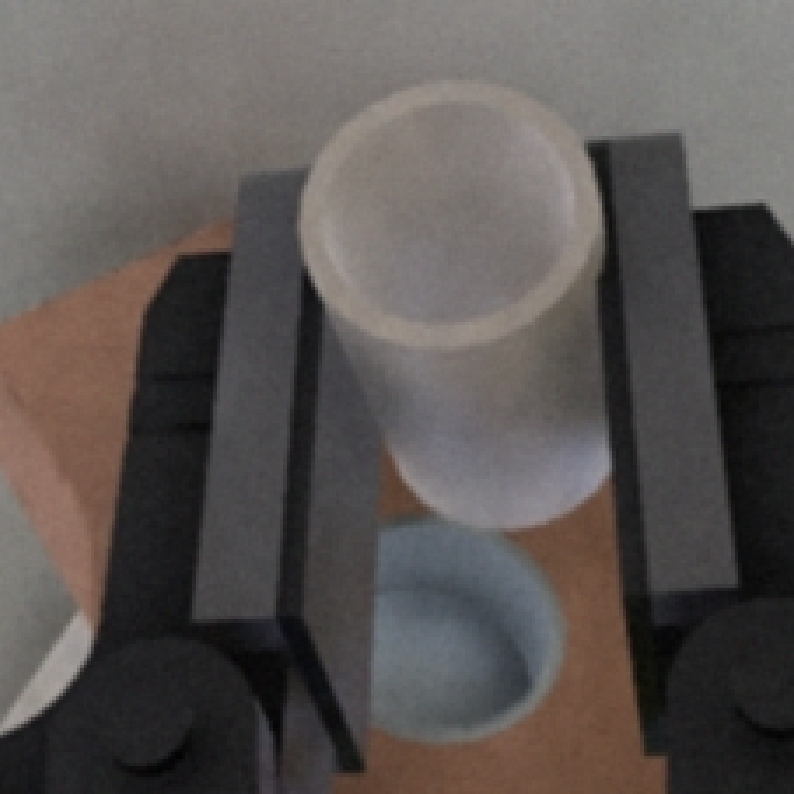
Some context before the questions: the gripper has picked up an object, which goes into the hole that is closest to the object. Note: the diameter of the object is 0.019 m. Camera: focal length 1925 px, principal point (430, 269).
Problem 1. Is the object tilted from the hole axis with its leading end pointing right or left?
right

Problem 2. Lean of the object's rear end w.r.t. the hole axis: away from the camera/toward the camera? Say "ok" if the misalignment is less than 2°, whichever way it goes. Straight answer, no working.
toward

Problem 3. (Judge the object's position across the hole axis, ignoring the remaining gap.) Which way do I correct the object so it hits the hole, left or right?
left

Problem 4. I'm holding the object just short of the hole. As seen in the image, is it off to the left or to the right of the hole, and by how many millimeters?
To the right, 2.0 mm

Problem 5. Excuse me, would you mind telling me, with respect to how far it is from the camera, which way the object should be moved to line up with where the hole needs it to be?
Nearer the camera
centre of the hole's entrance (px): (434, 623)
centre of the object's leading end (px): (506, 414)
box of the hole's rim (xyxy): [316, 524, 551, 729]
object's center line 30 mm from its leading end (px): (455, 239)
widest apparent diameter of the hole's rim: 236 px
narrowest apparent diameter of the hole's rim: 202 px
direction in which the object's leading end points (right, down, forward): [0.14, 0.45, 0.88]

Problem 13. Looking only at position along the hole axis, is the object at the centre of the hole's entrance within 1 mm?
no
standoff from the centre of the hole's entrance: 25.7 mm
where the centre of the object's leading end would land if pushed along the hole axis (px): (465, 590)
